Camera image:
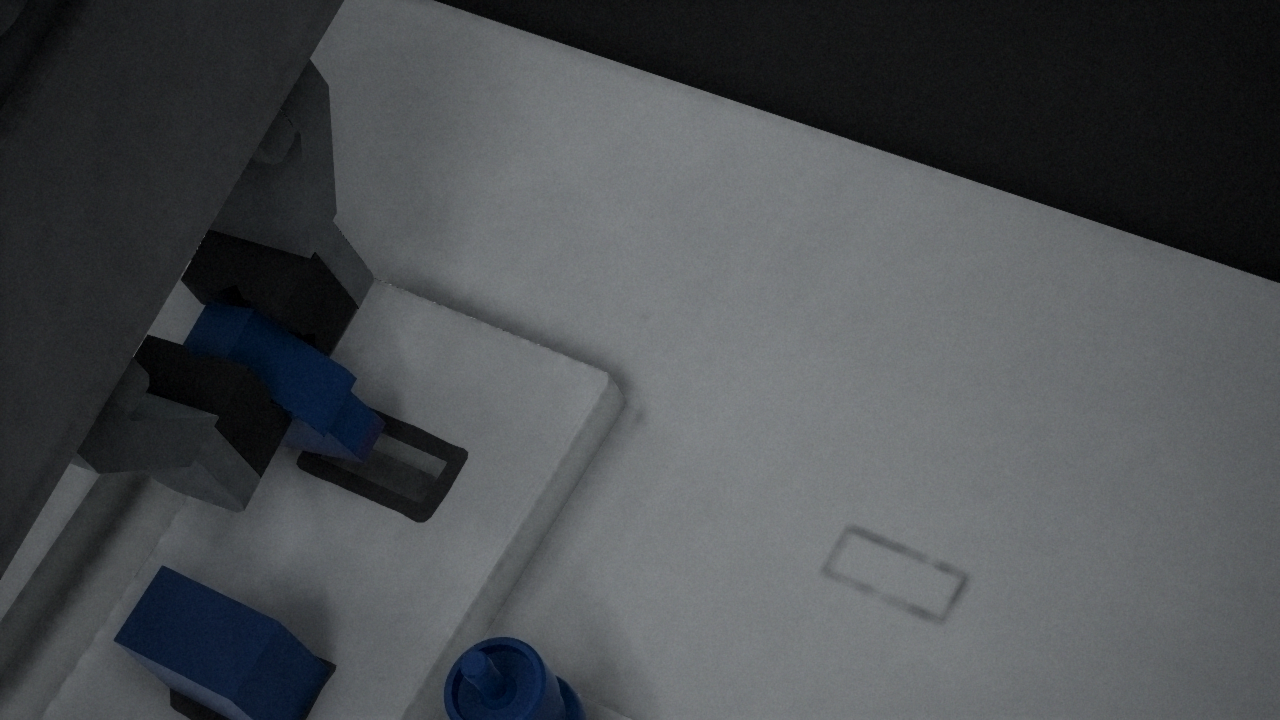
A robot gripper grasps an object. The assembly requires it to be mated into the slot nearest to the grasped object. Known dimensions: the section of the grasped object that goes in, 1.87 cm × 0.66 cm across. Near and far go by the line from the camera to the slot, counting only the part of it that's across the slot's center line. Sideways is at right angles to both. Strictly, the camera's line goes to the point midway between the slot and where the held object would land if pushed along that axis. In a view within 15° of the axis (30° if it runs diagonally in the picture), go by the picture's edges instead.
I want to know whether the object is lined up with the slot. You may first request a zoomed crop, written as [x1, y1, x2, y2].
[180, 230, 540, 590]
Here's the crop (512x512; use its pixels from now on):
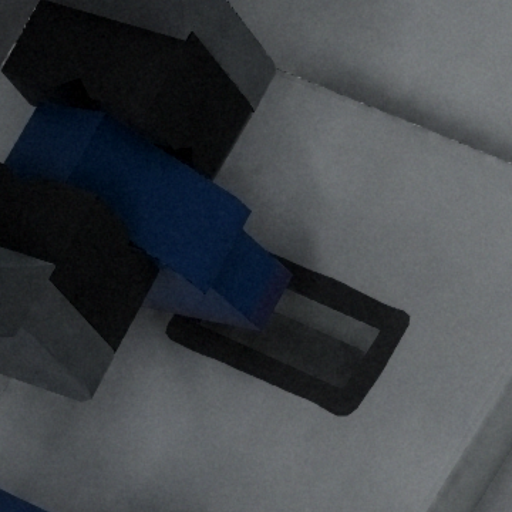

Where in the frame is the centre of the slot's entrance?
(287, 325)

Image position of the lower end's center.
(214, 290)

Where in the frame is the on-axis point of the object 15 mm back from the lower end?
(122, 210)

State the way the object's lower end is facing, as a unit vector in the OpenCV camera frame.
[0.51, 0.53, 0.68]

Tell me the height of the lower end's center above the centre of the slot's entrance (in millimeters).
4

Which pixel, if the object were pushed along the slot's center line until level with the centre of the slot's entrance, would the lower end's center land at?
(228, 308)

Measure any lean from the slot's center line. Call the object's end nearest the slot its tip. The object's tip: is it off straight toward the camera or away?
Toward, by 14°.

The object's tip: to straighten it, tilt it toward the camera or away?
Away, by 14°.

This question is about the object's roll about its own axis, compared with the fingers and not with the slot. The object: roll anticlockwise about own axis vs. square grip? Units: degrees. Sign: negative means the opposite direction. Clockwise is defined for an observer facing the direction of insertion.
0

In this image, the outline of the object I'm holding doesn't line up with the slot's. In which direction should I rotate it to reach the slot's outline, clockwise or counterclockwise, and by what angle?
Clockwise, 5°.

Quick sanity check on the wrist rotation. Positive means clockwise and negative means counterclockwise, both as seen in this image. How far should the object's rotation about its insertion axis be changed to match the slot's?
5°

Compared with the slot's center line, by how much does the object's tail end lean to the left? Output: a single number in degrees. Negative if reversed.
7

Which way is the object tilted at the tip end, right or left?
Right

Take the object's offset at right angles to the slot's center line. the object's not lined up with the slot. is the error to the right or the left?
to the left

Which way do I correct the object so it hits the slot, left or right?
right

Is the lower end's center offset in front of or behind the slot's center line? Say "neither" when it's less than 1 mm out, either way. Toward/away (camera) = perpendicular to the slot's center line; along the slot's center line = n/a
behind

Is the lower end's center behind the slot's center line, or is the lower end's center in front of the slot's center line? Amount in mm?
6 mm behind
